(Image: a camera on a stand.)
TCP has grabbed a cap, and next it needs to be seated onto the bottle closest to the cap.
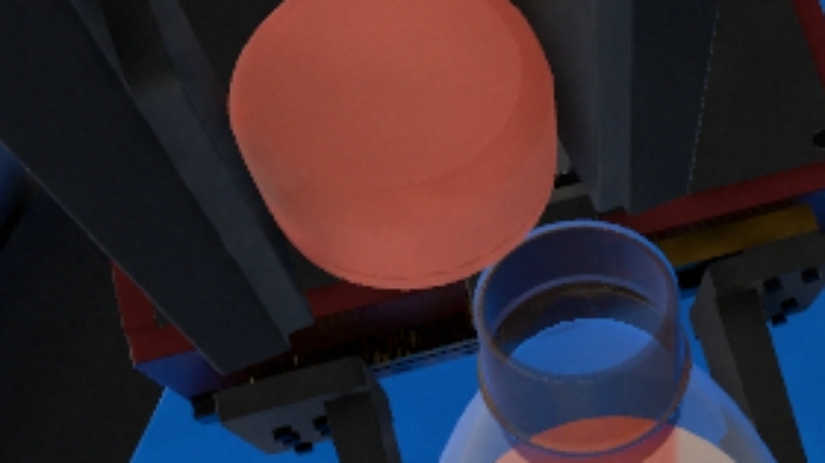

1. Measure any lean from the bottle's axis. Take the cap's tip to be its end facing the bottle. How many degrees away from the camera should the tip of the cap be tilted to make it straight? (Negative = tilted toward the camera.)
-10.4°
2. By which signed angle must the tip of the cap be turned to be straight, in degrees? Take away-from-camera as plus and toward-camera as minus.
-10.4°
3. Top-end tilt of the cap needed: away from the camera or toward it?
The top end needs tilting 10.4° away from the camera.
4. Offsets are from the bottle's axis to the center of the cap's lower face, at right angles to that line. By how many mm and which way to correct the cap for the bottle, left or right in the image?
14.6 mm right
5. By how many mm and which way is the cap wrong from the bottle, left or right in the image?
14.6 mm left
